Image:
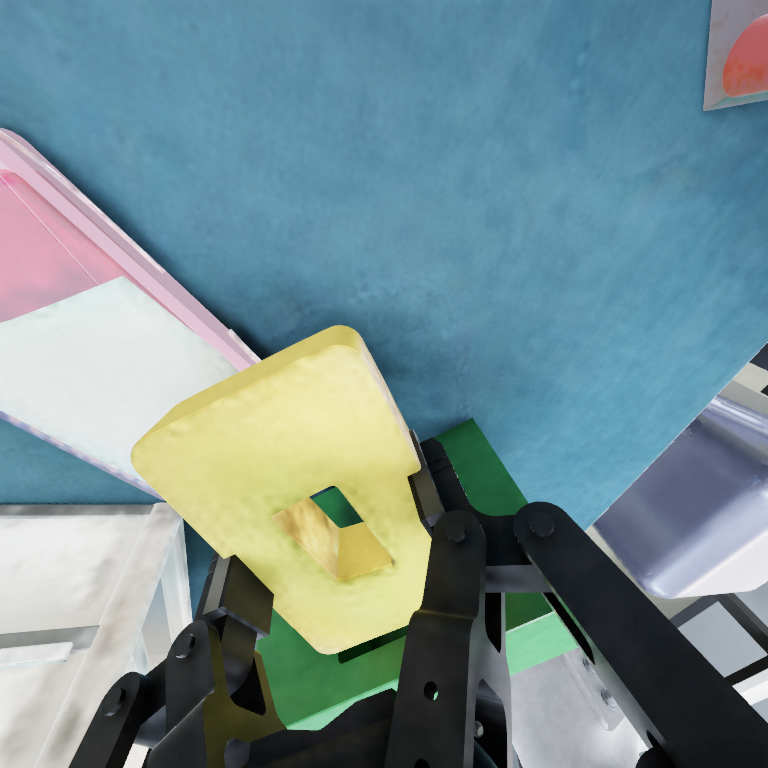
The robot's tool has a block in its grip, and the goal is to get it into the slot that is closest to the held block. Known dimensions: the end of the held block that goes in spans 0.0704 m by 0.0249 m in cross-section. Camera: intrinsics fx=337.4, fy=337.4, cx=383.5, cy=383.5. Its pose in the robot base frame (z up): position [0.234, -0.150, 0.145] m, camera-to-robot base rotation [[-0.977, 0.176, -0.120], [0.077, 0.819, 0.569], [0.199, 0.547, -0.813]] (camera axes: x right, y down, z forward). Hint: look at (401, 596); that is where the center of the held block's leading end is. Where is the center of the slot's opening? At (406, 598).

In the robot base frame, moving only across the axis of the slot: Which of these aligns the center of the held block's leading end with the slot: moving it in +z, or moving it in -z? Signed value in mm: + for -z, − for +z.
2.9

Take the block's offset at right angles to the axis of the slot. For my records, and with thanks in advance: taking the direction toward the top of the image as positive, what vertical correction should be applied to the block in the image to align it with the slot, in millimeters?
+2.5 mm

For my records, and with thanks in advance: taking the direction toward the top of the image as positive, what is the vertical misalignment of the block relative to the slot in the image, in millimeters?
-2.5 mm

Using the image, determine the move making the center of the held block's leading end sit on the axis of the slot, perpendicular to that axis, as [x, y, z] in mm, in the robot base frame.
[1.5, 0.6, -2.9]

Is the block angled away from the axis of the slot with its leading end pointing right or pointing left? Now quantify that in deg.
Right, 1°

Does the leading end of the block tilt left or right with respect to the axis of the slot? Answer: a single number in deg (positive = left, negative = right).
-1

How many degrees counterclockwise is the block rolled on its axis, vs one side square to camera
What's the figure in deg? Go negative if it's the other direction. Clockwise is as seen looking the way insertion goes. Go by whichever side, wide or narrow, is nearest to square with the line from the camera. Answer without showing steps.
-26

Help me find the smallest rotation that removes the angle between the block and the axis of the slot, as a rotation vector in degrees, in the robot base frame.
[-11, -5, 2]

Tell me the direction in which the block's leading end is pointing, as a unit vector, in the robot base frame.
[-0.34, 0.92, 0.21]

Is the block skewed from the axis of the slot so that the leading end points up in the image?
No

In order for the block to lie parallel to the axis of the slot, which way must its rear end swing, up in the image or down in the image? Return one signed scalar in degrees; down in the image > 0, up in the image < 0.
12

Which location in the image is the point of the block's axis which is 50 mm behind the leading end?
(342, 517)

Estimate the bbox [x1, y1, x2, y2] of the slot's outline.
[334, 537, 493, 665]

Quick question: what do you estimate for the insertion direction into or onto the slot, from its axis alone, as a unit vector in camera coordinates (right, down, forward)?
[0.44, 0.69, 0.57]

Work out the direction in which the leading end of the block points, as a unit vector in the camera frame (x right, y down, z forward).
[0.45, 0.81, 0.39]

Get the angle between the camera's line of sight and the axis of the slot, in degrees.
29°

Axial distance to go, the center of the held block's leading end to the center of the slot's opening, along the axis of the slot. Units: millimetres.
10.1 mm

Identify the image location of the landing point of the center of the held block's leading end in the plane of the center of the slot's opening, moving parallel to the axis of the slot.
(410, 604)

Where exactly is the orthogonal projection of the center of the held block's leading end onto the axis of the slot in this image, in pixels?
(396, 590)

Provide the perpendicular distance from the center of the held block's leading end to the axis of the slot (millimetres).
3.3 mm
